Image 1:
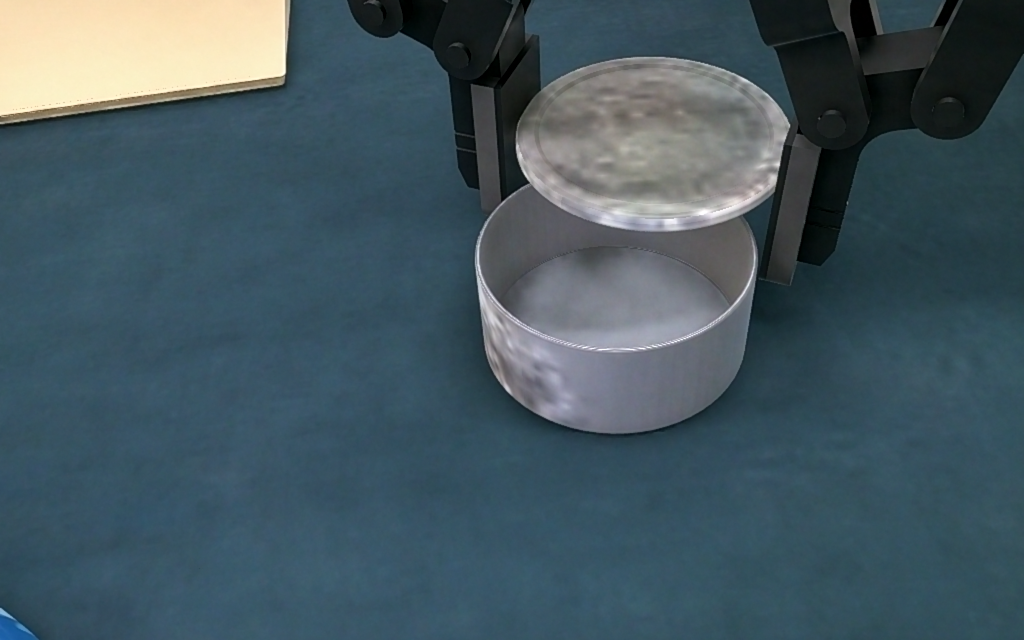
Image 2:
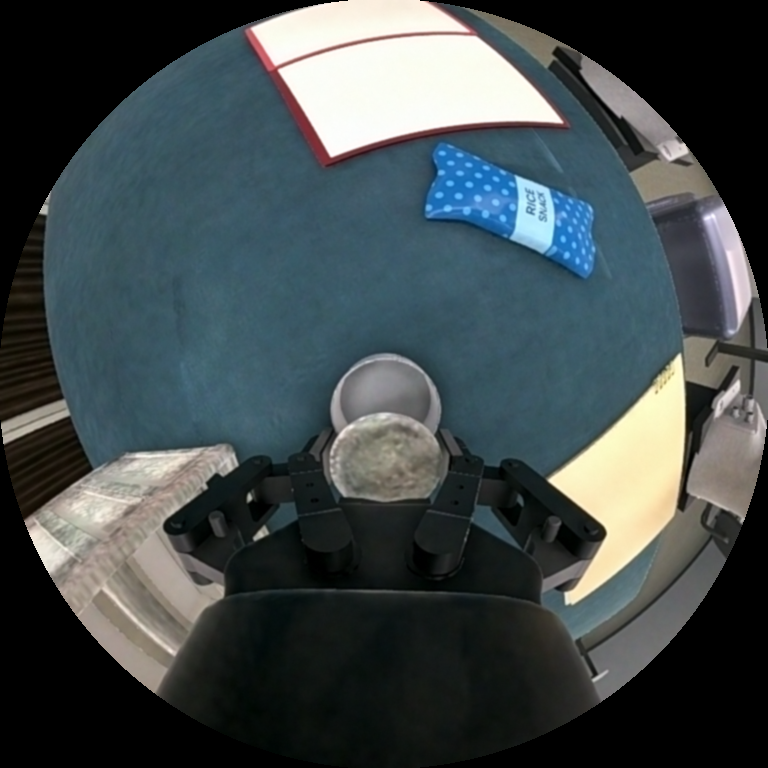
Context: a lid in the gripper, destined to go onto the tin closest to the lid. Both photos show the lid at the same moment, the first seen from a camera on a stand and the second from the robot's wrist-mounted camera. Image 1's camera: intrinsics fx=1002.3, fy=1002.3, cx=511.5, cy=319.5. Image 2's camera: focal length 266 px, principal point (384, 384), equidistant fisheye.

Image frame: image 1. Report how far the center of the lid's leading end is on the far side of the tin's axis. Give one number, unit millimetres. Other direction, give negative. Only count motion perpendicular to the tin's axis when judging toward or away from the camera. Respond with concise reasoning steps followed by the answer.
Image 1: leading end at (652, 142), tin at (614, 247)
Image 2: leading end at (385, 465), tin at (385, 413)
Let g be the gap along the axis, d the offset away from image 1's camera, and s the offset to the right in image 1
s ≈ 7.0 mm
In image 1 it looks 22.6 mm out along the axis: 0.75 g + 0.66 d - 0.02 s = 22.6
In image 2 it looks 27.3 mm out along the axis: 0.31 g + 0.92 d + 0.23 s = 27.3
Solving: g = 8.2 mm, d = 25.2 mm
So: 25.2
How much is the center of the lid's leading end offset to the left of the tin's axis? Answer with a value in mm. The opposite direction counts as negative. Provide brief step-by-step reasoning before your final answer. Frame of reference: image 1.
Leading end at (652, 142), tin at (614, 247)
Gap along the axis ≈ 8.0 mm
Pushed straight on, it lands at (650, 172)
Its miss has a component of 33.3 px to the right
Scale that way ≈ 4.75 px/mm
Offset = 33.3 / 4.75 = 7.0 mm
So: -7.0
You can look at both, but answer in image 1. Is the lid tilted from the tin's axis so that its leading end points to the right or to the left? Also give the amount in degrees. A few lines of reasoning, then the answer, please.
Leading end at (652, 142)
10 mm back along its center line: (654, 102)
If it were straight, that would be at (653, 102)
The difference has a component of 0.8 px to the right
At about 4.87 px/mm, that's 0.8 / 4.87 = 0.2 mm
Its rear end leans asin(0.2 / 10) = 1° that way, so its leading end points to the left
So: left, 1°
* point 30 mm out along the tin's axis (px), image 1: (616, 124)
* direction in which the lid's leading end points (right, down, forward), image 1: [0.05, 0.69, 0.72]
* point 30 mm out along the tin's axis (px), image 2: (386, 436)
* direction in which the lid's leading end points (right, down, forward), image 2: [0.02, -0.20, 0.98]
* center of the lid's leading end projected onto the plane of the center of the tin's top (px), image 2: (385, 458)
